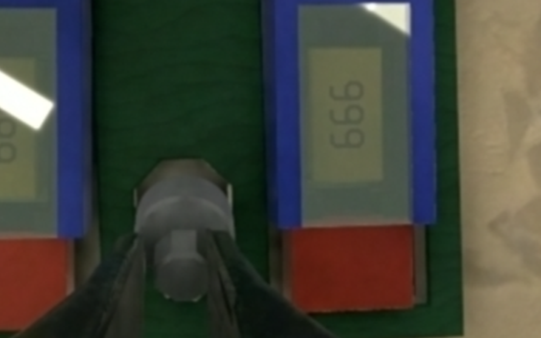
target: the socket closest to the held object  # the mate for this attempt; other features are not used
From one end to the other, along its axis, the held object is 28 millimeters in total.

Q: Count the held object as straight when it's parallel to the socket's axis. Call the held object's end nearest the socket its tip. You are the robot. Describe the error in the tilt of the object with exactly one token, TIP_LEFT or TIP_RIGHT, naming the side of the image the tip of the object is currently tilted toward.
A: TIP_RIGHT
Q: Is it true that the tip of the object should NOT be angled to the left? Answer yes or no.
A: no
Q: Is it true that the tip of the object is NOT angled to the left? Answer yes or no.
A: yes
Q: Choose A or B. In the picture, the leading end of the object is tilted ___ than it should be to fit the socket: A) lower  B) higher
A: B
